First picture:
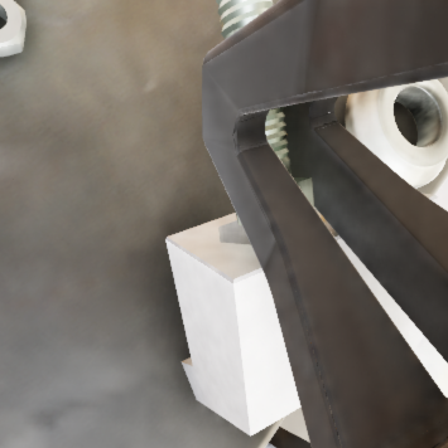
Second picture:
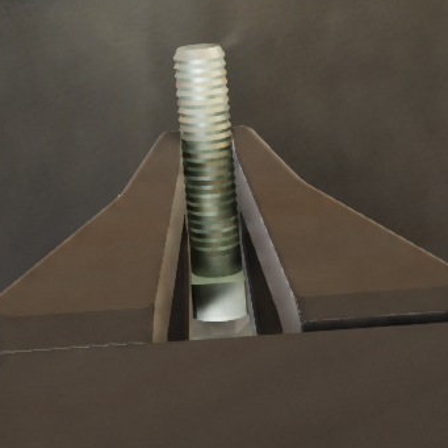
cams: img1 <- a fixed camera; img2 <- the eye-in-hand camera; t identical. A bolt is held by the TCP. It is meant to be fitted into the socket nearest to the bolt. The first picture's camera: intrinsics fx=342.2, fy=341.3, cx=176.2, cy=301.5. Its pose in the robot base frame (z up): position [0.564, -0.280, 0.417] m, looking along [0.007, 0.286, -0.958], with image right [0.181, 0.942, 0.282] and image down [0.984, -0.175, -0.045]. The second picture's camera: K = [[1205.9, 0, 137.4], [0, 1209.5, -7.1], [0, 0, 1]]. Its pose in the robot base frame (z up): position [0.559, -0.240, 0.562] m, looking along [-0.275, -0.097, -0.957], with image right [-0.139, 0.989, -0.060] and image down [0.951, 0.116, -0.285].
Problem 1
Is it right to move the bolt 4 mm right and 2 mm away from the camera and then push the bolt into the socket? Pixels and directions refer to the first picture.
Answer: Not yet. That move goes the wrong way. Tilt the bolt's rear end 5 degrees right and 6 degrees towards the camera, pivoting on its leading end. Move the bolt 4 mm left and 2 mm away from the camera. Then guide it straight in.
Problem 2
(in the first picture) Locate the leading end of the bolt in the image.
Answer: (273, 216)
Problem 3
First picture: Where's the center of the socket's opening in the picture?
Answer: (254, 229)
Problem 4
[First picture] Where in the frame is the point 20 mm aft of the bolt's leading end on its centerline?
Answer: (258, 104)
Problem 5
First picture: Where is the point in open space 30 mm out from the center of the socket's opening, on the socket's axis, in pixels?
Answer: (242, 55)
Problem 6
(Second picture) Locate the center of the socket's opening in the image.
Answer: (208, 313)
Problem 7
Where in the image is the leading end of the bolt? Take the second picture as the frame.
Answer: (220, 307)
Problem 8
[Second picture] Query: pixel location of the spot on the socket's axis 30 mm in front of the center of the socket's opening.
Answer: (195, 143)
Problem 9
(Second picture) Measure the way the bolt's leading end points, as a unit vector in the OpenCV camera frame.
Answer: [0.09, 0.99, 0.07]
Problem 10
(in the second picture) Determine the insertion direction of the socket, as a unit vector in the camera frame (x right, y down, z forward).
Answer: [0.08, 0.97, 0.21]
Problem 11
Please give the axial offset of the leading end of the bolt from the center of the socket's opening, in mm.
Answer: 3
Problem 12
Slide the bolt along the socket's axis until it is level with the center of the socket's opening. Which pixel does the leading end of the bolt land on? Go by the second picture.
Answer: (221, 323)
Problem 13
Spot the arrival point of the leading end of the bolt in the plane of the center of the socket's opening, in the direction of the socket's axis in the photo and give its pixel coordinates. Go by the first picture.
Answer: (273, 230)
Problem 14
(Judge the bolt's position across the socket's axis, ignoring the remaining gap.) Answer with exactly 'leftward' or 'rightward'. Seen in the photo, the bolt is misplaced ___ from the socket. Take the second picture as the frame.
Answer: rightward
